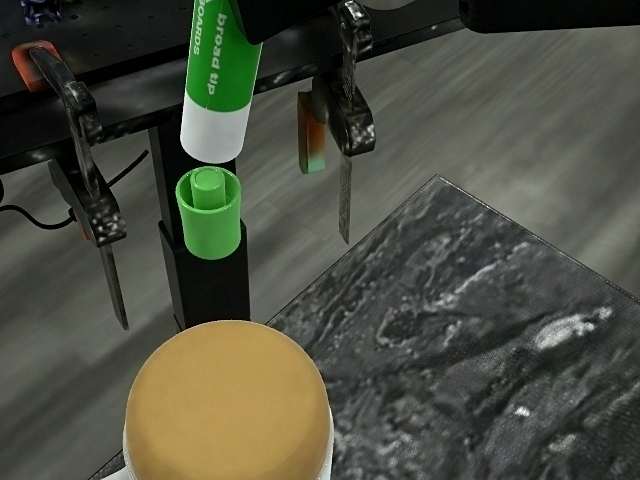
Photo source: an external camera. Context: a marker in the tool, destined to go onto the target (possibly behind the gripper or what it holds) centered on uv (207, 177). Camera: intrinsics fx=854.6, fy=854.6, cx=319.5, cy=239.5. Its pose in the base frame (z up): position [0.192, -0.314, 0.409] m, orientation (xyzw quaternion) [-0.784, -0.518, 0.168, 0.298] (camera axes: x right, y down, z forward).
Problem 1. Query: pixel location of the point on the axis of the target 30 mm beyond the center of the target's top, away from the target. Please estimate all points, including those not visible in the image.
(200, 95)
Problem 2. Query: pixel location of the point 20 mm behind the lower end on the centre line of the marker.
(219, 86)
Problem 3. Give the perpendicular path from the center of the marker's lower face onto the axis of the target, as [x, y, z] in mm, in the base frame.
[0.3, -2.0, 0.0]
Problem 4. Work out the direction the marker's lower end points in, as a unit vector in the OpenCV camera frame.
[-0.20, 0.63, 0.75]
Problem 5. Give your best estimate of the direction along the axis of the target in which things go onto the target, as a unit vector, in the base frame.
[0.00, 0.00, -1.00]
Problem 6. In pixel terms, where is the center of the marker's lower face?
(211, 142)
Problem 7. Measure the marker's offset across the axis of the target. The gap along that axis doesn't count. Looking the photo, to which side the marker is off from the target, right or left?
Right
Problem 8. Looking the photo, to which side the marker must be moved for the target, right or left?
Left
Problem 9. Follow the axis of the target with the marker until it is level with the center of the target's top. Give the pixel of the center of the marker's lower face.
(213, 174)
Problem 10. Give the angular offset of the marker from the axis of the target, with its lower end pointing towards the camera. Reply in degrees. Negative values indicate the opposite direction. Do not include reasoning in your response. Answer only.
-1.4
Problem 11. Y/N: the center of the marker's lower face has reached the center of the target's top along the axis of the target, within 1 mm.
No
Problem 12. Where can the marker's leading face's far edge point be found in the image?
(209, 120)
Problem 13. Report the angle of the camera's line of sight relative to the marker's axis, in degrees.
45.8
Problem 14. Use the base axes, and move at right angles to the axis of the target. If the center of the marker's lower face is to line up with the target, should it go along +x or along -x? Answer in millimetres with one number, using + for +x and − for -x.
0.3
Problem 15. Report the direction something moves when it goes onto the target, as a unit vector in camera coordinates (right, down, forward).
[-0.05, 0.64, 0.77]
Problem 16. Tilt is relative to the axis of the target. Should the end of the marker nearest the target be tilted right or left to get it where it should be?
right
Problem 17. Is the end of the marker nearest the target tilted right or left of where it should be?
left
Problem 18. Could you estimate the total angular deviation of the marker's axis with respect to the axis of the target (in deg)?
9.2
